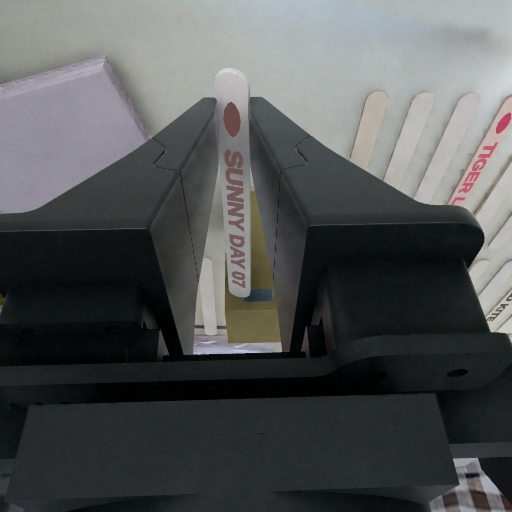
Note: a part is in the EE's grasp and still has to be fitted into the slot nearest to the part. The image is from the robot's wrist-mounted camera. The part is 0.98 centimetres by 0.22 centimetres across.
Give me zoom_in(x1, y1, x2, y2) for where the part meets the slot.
zoom_in(170, 230, 270, 330)
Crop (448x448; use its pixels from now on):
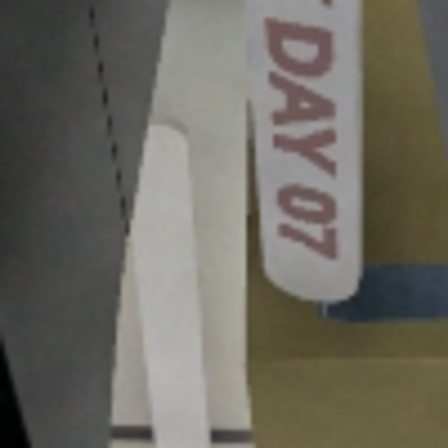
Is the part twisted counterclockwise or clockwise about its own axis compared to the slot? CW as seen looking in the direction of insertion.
Clockwise
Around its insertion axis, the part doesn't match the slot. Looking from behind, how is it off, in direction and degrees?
Clockwise by 14°
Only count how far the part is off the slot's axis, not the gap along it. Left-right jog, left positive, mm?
-7.9 mm
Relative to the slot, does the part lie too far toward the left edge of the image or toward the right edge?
It lies too far toward the left edge.
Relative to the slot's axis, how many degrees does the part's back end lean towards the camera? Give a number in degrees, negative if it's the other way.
-1
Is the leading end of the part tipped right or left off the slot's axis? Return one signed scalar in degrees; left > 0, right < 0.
1
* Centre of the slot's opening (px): (390, 292)
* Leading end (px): (313, 293)
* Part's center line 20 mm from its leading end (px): (309, 182)
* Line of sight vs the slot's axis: 31°
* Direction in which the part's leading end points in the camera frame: [-0.01, 0.59, 0.81]
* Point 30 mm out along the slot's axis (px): (391, 124)
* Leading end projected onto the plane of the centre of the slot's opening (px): (313, 294)
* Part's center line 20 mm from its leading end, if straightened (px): (307, 184)
